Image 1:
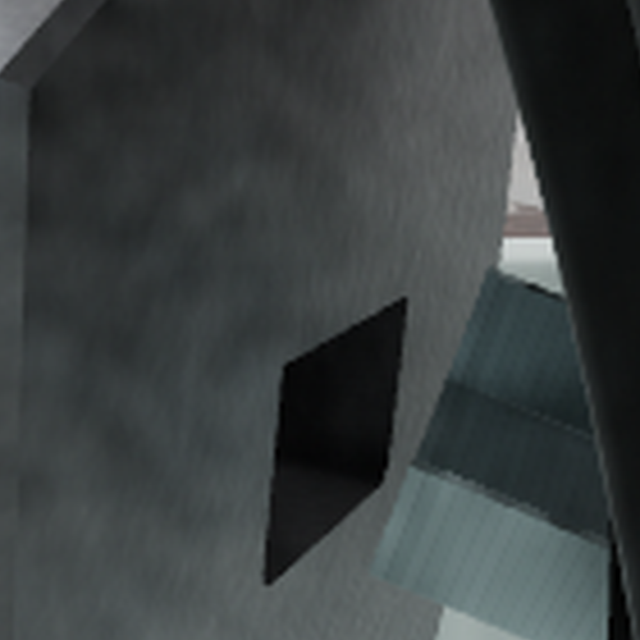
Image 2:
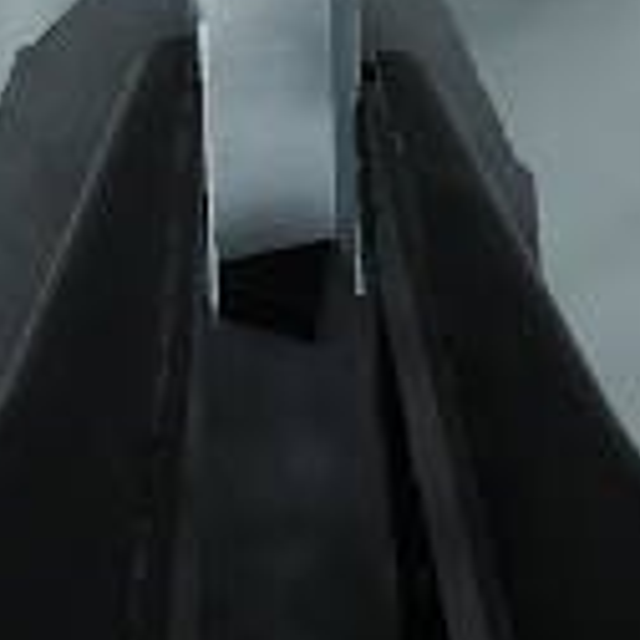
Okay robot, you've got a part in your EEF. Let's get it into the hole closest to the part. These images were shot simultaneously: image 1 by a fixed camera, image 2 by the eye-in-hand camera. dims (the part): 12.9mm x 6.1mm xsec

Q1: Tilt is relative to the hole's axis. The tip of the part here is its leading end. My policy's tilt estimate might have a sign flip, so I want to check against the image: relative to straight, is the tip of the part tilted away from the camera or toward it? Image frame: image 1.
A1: The tip is tilted toward the camera.
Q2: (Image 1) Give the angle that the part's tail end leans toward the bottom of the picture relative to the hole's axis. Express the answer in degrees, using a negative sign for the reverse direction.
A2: 9.6
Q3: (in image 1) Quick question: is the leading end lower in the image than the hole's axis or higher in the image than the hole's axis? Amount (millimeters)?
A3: 1.3 mm higher
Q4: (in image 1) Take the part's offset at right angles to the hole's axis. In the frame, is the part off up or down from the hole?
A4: up
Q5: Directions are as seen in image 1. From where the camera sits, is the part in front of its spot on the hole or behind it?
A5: in front
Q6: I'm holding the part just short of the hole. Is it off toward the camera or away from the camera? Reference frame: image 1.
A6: It's off toward the camera.
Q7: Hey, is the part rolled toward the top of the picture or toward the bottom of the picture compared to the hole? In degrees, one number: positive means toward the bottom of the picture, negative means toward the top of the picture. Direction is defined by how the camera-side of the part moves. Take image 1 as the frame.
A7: 21.9
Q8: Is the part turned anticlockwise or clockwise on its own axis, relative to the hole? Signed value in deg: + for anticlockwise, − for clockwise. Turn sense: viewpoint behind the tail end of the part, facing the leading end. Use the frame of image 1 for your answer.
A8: 21.9
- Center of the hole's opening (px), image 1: [341, 430]
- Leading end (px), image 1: [430, 416]
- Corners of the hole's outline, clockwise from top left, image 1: [282, 366], [408, 294], [386, 480], [260, 595]
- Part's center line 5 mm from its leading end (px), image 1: [553, 467]
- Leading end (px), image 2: [279, 277]
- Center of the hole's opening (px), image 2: [245, 267]
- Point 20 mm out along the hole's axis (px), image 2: [268, 133]
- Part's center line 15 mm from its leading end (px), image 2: [275, 131]
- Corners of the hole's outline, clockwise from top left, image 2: [171, 195], [336, 237], [327, 347], [150, 299]
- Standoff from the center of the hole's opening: 4.3 mm
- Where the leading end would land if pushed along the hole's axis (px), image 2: [274, 303]
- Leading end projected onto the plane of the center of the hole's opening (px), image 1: [323, 394]
